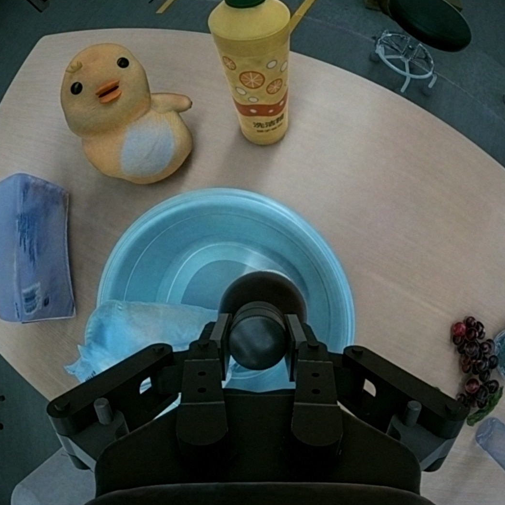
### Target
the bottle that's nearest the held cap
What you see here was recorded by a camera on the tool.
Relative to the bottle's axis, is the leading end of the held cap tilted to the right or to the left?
left
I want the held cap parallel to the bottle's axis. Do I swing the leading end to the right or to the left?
right
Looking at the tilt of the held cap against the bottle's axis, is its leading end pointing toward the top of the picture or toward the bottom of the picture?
up
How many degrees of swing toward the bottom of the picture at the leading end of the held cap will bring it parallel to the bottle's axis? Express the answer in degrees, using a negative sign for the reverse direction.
5
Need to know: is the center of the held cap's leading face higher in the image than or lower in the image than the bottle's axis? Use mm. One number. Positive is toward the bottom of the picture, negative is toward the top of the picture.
0.1
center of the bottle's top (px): (258, 328)
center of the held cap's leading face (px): (257, 333)
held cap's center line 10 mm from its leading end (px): (257, 339)
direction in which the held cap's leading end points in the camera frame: [0.00, -0.14, 0.99]
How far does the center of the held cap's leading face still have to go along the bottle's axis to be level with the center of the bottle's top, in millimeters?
Can't tell exactly when looking along the axis: roughly 4 to 21 mm. A side view would settle it.
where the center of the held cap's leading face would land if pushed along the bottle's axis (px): (259, 328)
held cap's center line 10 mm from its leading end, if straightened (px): (256, 337)
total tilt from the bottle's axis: 7°
